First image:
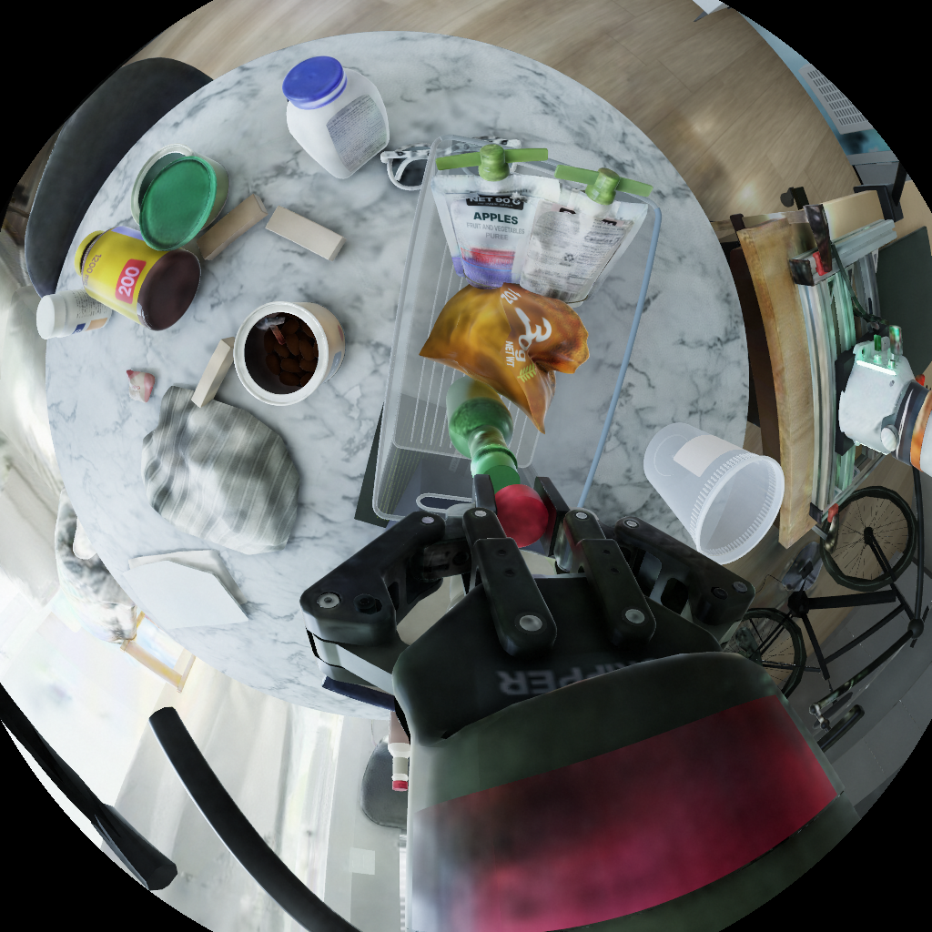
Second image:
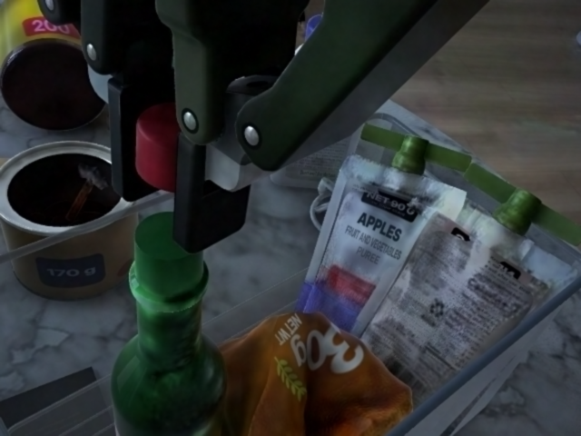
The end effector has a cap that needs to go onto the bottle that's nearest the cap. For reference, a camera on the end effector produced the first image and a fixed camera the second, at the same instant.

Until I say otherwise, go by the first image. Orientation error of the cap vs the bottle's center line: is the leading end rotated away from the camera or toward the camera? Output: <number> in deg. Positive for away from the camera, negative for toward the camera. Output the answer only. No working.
4

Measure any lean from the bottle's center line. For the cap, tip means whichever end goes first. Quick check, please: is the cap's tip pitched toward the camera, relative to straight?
No

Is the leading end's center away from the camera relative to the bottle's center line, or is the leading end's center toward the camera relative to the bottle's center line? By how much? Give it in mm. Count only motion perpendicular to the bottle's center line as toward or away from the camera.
toward, 0.9 mm

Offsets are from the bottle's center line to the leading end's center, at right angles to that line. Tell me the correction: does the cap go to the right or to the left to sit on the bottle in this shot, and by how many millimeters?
To the left, 2.9 millimeters
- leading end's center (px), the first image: [515, 509]
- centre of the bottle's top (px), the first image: [499, 484]
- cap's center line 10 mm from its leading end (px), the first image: [519, 519]
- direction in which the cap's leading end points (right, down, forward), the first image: [-0.07, -0.34, 0.94]
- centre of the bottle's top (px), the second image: [169, 234]
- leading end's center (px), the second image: [180, 167]
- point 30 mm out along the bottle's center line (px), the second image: [169, 158]
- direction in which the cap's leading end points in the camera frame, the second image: [-0.19, 0.75, 0.63]
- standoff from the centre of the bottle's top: 27.4 mm
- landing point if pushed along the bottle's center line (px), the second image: [179, 236]
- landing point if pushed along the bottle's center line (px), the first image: [504, 480]
